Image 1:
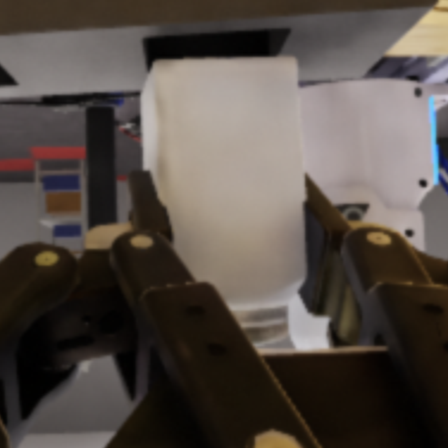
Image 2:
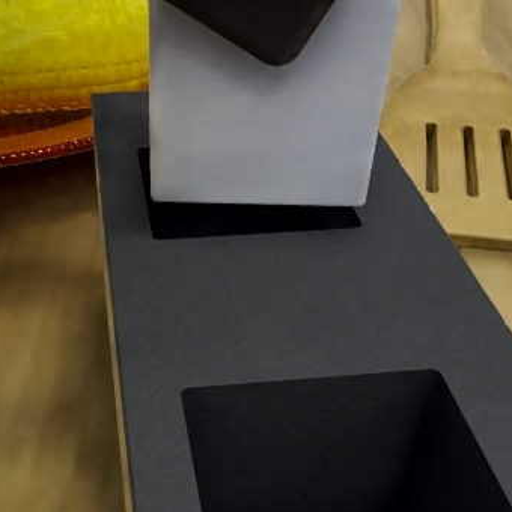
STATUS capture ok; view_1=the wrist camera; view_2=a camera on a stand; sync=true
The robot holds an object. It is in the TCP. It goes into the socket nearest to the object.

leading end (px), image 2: (254, 159)
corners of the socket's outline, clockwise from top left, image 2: (136, 148), (317, 138), (364, 227), (153, 240)
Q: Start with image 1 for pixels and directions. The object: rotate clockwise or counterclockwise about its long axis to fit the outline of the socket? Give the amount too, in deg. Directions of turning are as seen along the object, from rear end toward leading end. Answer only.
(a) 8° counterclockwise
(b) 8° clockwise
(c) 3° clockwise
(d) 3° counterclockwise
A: a
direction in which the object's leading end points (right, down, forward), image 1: [-0.03, -0.99, 0.12]
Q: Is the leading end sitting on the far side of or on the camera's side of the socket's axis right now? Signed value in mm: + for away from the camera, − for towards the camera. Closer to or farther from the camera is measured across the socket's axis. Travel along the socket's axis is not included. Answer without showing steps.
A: 1.7
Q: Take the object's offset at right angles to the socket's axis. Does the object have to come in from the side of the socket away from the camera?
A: Yes
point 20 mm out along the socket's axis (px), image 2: (248, 74)
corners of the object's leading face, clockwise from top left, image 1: (153, 58), (297, 55), (257, 91), (140, 94)
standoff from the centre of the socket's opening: 5.1 mm
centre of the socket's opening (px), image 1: (211, 55)
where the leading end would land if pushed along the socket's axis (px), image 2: (252, 185)
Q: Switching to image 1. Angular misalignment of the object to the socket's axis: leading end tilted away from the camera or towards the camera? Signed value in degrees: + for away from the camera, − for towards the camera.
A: -1
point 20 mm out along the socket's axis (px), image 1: (215, 131)
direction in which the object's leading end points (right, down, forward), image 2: [-0.02, 0.72, 0.69]
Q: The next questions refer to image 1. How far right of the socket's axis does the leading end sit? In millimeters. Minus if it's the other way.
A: -0.6
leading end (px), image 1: (210, 76)
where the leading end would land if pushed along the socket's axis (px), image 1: (209, 57)
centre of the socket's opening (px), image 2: (242, 185)
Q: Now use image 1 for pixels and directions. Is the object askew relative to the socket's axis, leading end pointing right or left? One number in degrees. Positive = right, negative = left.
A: 0
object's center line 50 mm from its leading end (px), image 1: (221, 269)
